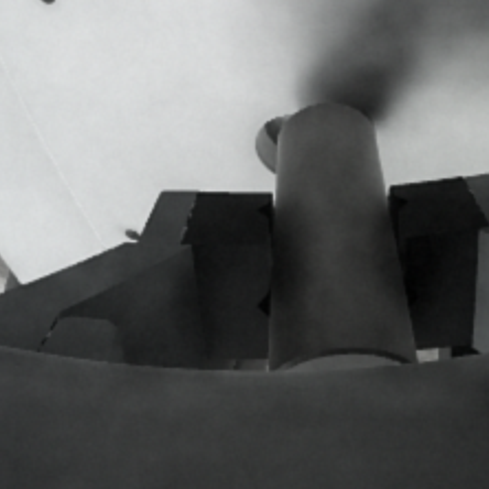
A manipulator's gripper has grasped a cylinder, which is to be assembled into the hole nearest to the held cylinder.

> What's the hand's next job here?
Swing the cylinder's rear end 8° left and 8° away from the camera, pivoting on its leading end. Move the cylinder 3.5 mm left and 8.6 mm away from the camera. Then guide it straight in.
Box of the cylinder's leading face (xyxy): [277, 101, 375, 178]
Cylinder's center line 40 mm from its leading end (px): (340, 329)
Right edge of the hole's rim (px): (351, 160)
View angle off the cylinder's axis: 35°
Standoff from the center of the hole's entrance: 5.6 mm
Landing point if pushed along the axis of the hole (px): (330, 120)
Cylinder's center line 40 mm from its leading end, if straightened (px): (284, 347)
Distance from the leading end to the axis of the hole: 9.3 mm
